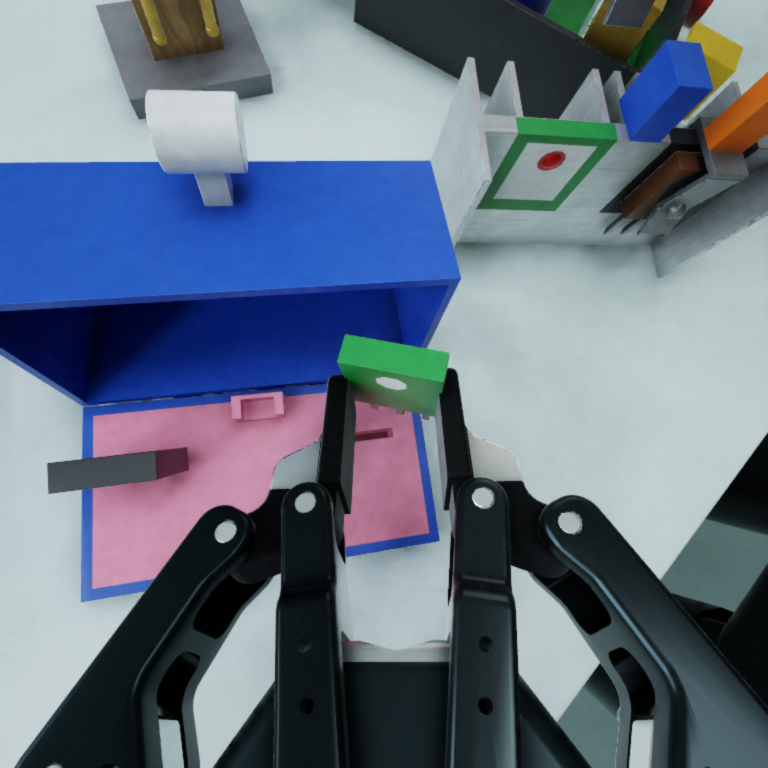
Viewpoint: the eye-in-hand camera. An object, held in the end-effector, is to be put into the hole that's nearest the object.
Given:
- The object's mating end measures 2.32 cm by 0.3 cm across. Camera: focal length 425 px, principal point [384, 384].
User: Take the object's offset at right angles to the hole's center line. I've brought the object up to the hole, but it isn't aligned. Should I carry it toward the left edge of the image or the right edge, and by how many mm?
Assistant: The left edge, 12.3 mm
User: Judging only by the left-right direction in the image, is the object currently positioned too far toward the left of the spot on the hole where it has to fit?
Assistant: No
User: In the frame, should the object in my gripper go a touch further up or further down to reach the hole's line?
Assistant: down
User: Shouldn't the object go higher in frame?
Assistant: No
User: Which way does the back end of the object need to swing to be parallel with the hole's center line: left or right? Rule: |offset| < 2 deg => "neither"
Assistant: right
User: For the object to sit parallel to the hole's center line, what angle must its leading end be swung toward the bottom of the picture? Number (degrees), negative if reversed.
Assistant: -8
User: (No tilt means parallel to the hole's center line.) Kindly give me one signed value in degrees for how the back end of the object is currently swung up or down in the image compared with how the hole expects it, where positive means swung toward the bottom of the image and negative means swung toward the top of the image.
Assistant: -8°
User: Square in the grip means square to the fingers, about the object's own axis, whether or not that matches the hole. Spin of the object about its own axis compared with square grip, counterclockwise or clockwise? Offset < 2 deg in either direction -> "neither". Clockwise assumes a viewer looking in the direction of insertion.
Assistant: clockwise
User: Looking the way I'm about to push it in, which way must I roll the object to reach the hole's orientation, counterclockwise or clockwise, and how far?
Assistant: Counterclockwise, 21°.
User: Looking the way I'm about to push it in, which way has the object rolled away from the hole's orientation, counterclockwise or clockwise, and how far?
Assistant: Clockwise, 21°.
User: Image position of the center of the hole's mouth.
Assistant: [364, 435]
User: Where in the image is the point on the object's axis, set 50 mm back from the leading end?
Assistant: [393, 362]
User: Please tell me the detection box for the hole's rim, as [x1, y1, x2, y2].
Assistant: [335, 428, 392, 443]
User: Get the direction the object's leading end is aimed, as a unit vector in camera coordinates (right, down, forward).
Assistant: [0.08, 0.35, 0.93]
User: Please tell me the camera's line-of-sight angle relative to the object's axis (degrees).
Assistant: 17 deg
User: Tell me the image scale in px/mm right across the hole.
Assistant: 2.3
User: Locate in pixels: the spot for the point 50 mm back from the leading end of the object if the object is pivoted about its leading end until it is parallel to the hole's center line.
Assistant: [435, 386]
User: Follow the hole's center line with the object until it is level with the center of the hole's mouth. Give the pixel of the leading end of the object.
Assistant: [392, 420]
